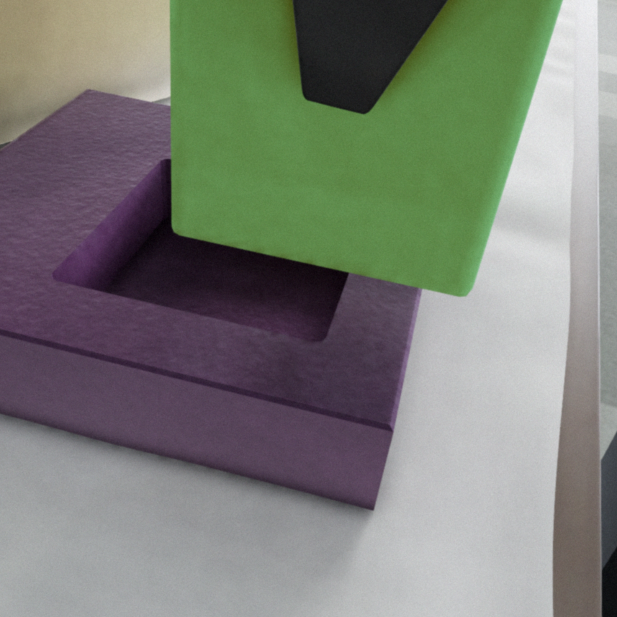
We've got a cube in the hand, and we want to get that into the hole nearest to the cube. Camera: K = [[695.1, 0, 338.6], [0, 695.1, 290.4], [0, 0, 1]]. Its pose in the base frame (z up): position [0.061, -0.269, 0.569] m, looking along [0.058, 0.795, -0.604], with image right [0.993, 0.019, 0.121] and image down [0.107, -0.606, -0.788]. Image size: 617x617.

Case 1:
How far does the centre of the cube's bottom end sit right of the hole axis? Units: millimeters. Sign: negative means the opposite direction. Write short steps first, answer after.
Bottom at [343, 198], hole at [231, 235]
Gap along the axis ≈ 16.4 mm
Pushed straight in, it lands at [335, 257]
Its miss has a component of 105.7 px right
Scale that way ≈ 4.13 px/mm
Offset = 105.7 / 4.13 = 25.6 mm
Final answer: 25.6

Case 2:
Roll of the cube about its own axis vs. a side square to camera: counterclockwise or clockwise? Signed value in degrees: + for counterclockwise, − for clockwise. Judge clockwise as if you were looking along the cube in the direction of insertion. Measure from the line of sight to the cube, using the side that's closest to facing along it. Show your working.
Across its bottom, its midline runs from [218, 171] to [472, 225]
Square to the camera, that would run from [214, 177] to [472, 219]
So it's rolled about 6° clockwise
Final answer: -6

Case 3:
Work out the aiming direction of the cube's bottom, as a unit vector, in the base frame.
[-0.01, -0.01, -1.00]

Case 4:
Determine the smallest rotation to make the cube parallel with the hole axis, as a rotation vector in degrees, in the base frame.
[1, -1, 0]

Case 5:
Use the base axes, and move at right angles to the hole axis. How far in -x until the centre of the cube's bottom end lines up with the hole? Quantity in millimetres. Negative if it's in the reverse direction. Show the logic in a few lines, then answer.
Move right ≈ -25.6 mm, along [1.00, 0.03, 0.00]
Move away from the camera ≈ 5.2 mm, along [-0.03, 1.00, 0.00]
x: -25.6 × 1.0 + 5.2 × -0.03 = -25.8 mm
Final answer: 25.8

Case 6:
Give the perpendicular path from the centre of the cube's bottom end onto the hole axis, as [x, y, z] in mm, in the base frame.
[-25.8, 4.3, 0.0]

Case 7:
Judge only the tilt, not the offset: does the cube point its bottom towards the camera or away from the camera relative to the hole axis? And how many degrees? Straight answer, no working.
towards, 1°

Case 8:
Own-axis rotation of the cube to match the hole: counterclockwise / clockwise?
clockwise

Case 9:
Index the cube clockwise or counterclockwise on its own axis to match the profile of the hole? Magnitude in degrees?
clockwise, 2°

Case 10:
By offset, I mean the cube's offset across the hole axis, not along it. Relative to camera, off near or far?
Near

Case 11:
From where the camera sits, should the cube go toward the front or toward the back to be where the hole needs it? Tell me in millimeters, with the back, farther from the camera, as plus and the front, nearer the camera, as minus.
+5.2 mm

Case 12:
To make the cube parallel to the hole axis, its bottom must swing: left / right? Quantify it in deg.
right, 1°

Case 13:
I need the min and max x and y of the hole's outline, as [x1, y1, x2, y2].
[46, 157, 374, 344]

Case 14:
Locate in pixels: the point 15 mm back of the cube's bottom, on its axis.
[353, 137]

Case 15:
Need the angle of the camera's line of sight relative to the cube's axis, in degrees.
61°
